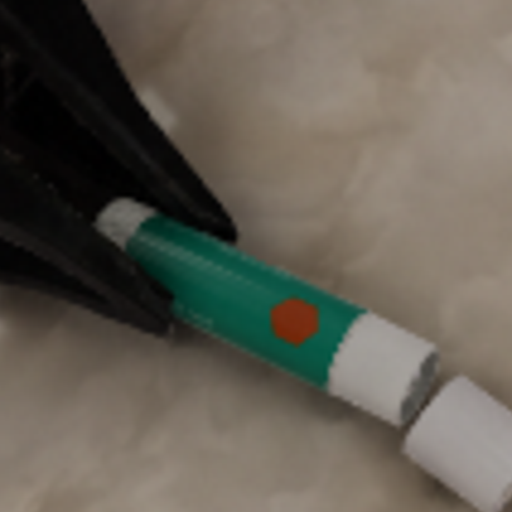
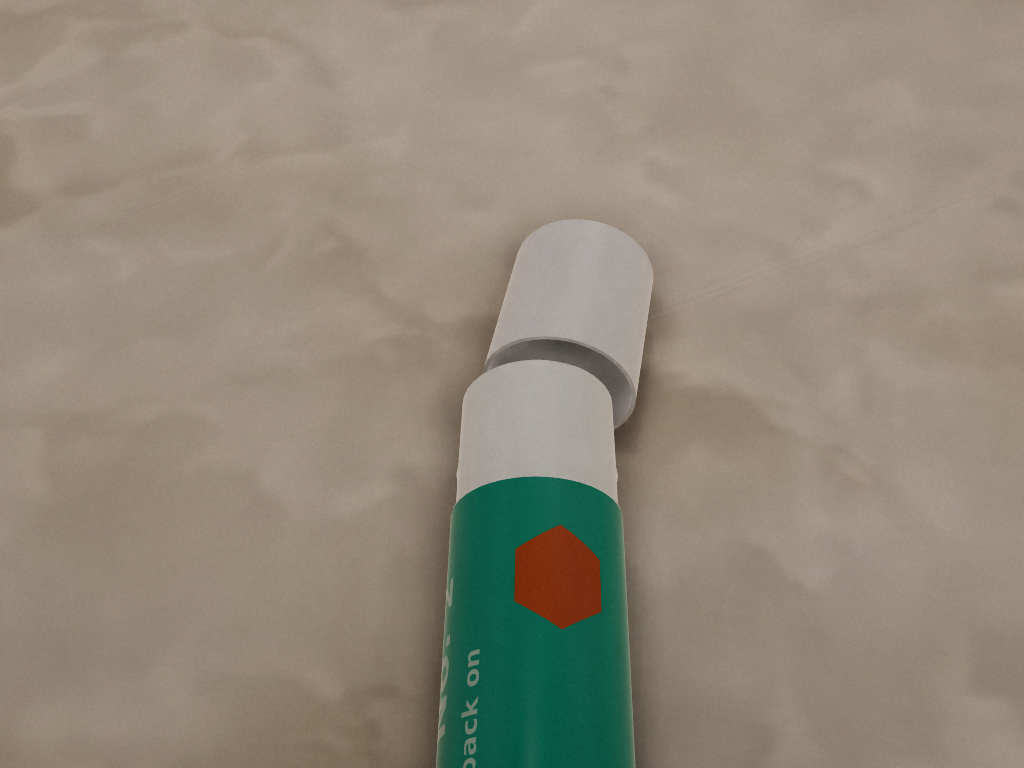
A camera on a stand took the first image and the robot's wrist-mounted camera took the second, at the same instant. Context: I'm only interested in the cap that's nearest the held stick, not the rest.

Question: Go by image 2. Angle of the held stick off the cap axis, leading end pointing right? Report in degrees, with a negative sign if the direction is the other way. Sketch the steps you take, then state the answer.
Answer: Leading end at (537, 403)
30 mm back along its center line: (536, 641)
If it were straight, that would be at (485, 629)
The difference has a component of 52.9 px right
At about 9.8 px/mm, that's 52.9 / 9.8 = 5.4 mm
Its rear end leans asin(5.4 / 30) = 10° that way, so its leading end points left
Final answer: -10

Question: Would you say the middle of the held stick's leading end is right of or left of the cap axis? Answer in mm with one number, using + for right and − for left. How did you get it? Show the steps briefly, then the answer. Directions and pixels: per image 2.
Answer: Leading end at (537, 403), cap at (558, 390)
Gap along the axis ≈ 5.2 mm
Pushed straight in, it lands at (544, 371)
Its miss has a component of 17.3 px left
Scale that way ≈ 8.1 px/mm
Offset = 17.3 / 8.1 = 2.1 mm
Final answer: -2.1

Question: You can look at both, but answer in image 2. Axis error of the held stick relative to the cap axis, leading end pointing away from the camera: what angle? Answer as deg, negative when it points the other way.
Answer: -2

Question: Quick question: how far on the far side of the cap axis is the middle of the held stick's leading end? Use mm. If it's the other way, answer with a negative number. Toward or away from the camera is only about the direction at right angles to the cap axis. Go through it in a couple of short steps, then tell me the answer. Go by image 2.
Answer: Image 2: leading end at (537, 403), cap at (558, 390)
Image 1: leading end at (419, 387), cap at (433, 414)
Let g be the gap along the axis, d the offset away from image 2's camera, and s the offset to the right in image 2
s ≈ -2.1 mm
In image 2 it looks 2.2 mm out along the axis: 0.77 g + 0.64 d + 0.01 s = 2.2
In image 1 it looks 5.5 mm out along the axis: 0.98 g - 0.19 d + 0.04 s = 5.5
Solving: g = 5.2 mm, d = -2.7 mm
Final answer: -2.7
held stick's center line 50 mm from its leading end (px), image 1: (217, 288)
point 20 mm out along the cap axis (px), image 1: (358, 357)
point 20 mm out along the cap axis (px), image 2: (529, 523)
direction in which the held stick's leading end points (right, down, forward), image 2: [0.02, -0.80, 0.60]
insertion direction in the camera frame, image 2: [0.19, -0.75, 0.63]
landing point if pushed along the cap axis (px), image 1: (439, 402)
